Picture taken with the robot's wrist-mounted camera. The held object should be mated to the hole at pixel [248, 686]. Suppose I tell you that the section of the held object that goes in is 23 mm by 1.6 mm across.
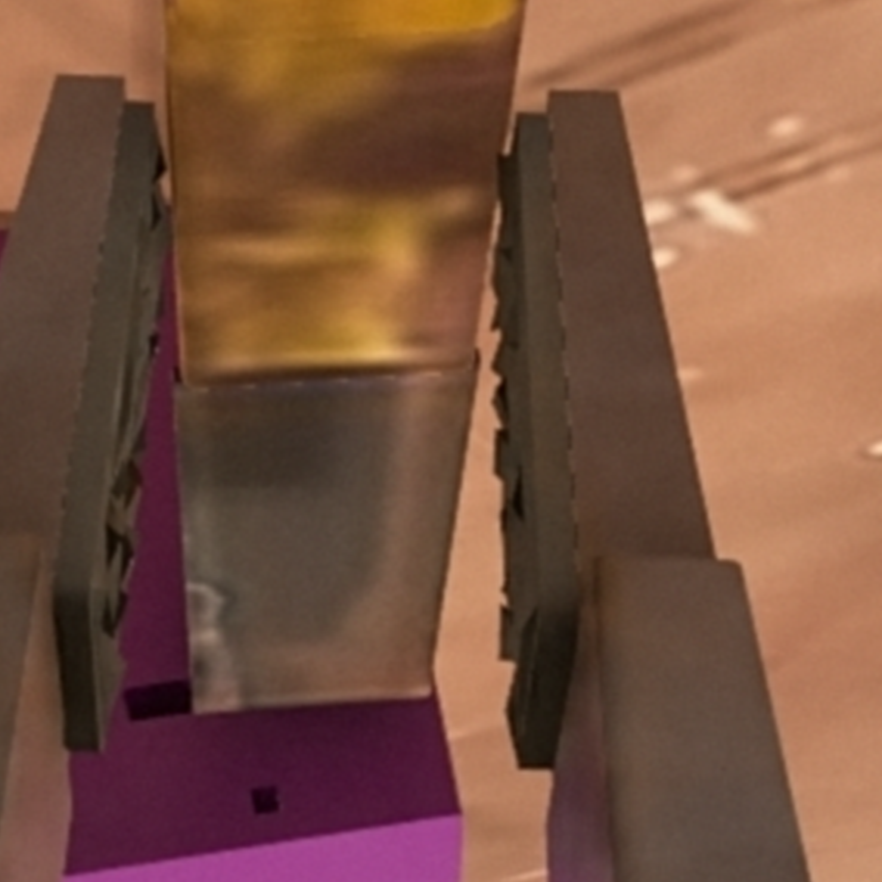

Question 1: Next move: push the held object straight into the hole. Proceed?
No. Tilt the held object's tail end 3.1 deg left, pivoting on its leading end. Turn it 3.6 deg counterclockwise, as seen from its tail end. Move the held object 0.60 cm left and 0.38 cm away from the camera. Then guide it straight in.
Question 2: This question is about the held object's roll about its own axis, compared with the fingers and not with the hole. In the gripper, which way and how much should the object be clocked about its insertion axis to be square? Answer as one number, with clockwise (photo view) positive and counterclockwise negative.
7.4°
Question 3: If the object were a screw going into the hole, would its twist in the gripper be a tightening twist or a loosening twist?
It would be a loosening twist of 7.4 degrees.
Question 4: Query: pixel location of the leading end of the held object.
[311, 698]
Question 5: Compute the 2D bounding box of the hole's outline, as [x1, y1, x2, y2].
[121, 650, 376, 723]
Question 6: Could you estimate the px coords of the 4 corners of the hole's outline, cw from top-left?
[121, 688], [369, 650], [376, 684], [125, 723]
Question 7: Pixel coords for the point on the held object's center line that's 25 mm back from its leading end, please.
[316, 585]
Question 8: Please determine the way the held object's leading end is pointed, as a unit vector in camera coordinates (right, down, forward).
[0.00, 0.58, 0.81]
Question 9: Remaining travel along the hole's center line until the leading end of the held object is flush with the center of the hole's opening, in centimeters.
0.39 cm
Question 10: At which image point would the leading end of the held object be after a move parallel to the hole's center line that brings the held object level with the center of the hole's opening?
[312, 714]
